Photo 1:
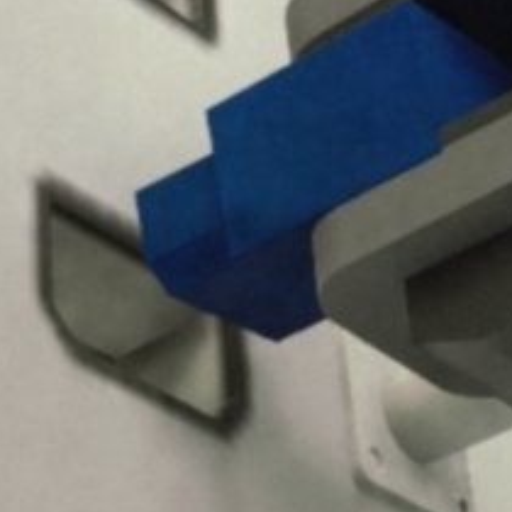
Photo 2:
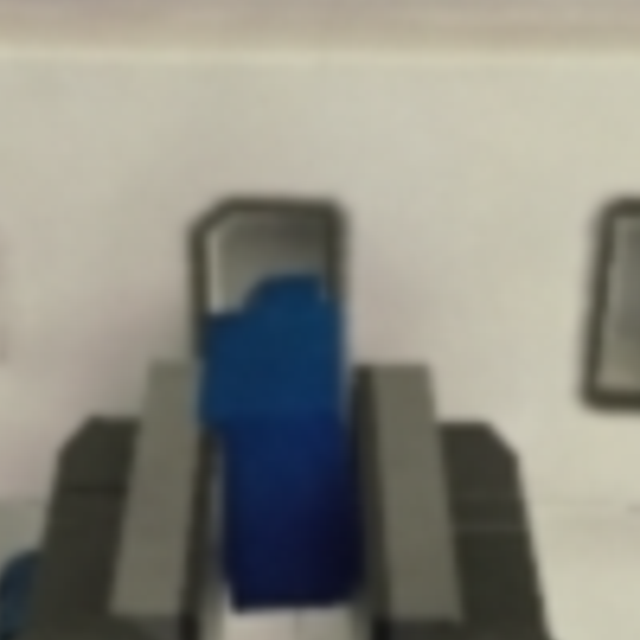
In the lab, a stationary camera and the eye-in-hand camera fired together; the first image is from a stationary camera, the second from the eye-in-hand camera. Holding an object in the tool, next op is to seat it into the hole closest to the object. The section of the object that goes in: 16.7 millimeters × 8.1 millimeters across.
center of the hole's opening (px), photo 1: (147, 316)
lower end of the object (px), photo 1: (215, 273)
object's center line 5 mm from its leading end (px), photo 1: (268, 246)
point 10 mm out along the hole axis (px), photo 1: (253, 260)
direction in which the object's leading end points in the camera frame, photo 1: [-0.81, 0.40, 0.44]
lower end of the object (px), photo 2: (290, 351)
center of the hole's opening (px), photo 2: (267, 305)
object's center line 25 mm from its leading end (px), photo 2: (284, 509)
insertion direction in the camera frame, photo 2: [0.03, -0.60, 0.80]
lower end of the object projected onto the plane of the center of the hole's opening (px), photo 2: (291, 325)
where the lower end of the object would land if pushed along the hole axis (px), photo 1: (164, 299)

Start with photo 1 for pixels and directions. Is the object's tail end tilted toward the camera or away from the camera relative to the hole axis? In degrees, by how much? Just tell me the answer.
0 deg

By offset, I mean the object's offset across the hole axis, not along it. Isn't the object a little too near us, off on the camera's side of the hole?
No

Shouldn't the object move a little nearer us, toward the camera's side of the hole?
Yes

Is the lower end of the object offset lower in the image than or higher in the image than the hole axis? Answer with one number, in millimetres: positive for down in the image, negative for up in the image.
-0.5

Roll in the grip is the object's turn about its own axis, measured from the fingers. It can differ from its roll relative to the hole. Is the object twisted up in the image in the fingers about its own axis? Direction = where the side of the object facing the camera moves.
no

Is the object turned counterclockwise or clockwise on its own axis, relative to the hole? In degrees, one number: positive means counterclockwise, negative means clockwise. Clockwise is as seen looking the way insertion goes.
+7

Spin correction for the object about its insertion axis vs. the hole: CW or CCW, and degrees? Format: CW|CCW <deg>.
CW 7
